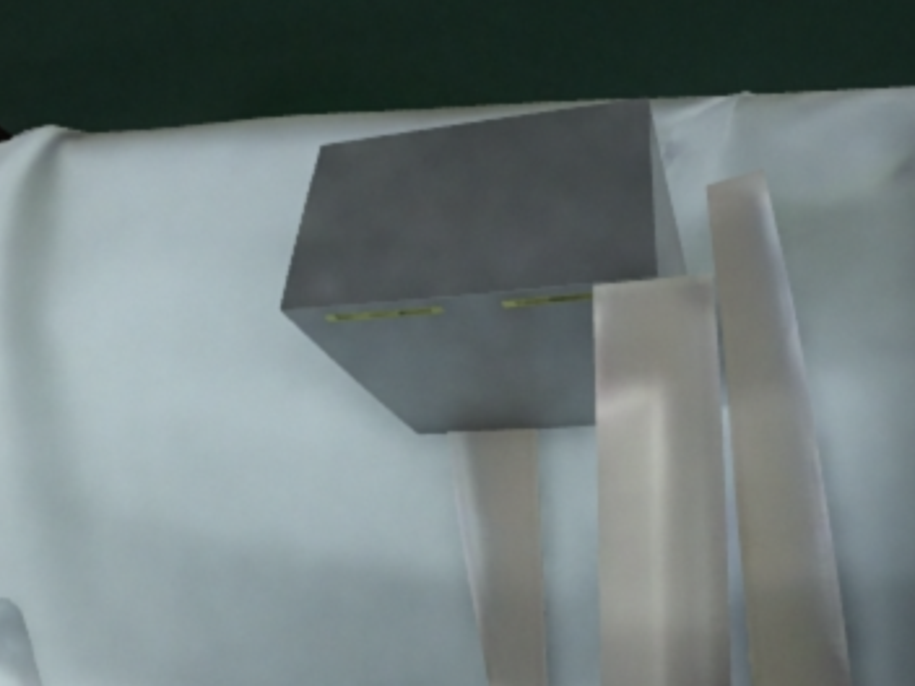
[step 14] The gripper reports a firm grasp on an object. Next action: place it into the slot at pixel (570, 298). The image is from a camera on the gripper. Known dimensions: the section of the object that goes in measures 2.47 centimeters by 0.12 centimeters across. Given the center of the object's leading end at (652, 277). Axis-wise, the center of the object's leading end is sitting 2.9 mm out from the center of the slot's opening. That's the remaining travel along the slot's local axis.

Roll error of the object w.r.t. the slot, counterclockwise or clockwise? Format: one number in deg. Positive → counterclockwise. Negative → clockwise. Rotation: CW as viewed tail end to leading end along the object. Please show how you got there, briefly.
Across its leading end, its midline runs from (593, 281) to (712, 273)
Matched to the slot, that would run from (594, 283) to (712, 271)
So it's rolled about 5° clockwise
Final answer: -5

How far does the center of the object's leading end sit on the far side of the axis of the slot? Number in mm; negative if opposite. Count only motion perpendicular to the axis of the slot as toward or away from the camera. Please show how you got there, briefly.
Leading end at (652, 277), slot at (570, 298)
Gap along the axis ≈ 2.9 mm
Pushed straight in, it lands at (652, 265)
Its miss has a component of 31.3 px toward the camera
Scale that way ≈ 2.34 px/mm
Offset = 31.3 / 2.34 = 13.4 mm
Final answer: -13.4

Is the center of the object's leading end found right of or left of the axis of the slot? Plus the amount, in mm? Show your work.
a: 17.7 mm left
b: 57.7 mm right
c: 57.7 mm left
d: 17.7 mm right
Leading end at (652, 277), slot at (570, 298)
Gap along the axis ≈ 2.9 mm
Pushed straight in, it lands at (652, 265)
Its miss has a component of 82.3 px right
Scale that way ≈ 4.64 px/mm
Offset = 82.3 / 4.64 = 17.7 mm
Final answer: d

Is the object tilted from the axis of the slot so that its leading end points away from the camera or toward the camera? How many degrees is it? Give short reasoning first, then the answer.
If it were straight, the object would be seen about 59° from end-on
It's seen about 66° from end-on
Its tail end leans 66 - 59 = 7° away from the camera, so its leading end points toward the camera
Final answer: Toward, 7°

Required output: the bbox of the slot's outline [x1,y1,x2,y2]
[513, 289, 628, 305]

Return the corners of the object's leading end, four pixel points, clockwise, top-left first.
(592, 279), (712, 272), (712, 275), (593, 282)

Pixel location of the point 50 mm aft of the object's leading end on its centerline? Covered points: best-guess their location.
(665, 520)

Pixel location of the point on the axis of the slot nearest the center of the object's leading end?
(570, 309)
